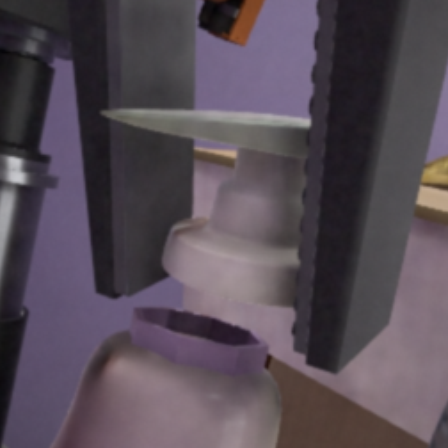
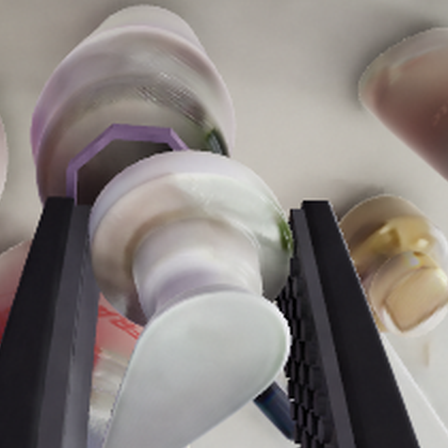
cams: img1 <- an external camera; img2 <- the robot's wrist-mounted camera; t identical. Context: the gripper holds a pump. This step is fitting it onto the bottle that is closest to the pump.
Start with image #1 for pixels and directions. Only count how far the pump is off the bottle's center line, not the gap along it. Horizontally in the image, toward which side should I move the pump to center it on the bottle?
The left.
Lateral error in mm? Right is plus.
6 mm
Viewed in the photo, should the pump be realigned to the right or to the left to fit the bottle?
Left
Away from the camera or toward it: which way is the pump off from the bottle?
toward
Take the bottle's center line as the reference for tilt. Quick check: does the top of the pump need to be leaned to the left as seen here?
No.
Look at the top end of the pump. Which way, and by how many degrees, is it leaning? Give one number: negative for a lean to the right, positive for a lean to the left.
+5°
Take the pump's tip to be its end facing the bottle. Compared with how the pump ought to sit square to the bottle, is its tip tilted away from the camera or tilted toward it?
Away from the camera
